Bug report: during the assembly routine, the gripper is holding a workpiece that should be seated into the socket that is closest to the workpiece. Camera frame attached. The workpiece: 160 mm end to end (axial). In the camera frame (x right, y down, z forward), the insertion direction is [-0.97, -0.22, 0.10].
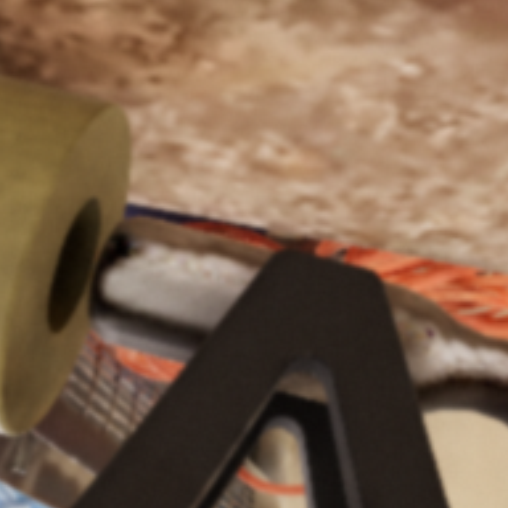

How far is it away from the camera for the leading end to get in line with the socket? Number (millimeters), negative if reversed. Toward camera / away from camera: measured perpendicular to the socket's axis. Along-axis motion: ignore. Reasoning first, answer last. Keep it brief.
Leading end at (97, 270), socket at (76, 263)
Gap along the axis ≈ 3.6 mm
Pushed straight in, it lands at (73, 263)
Its miss has a component of 2.8 px nearer to the camera
Scale that way ≈ 1.78 px/mm
Offset = 2.8 / 1.78 = 1.6 mm
Final answer: 1.6
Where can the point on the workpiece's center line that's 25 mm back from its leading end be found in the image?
(270, 315)
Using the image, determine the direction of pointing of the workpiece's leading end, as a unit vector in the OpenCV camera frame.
[-0.97, -0.23, 0.08]
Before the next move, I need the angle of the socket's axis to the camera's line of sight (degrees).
76
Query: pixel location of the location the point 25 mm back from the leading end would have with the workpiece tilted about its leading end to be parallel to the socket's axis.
(270, 315)
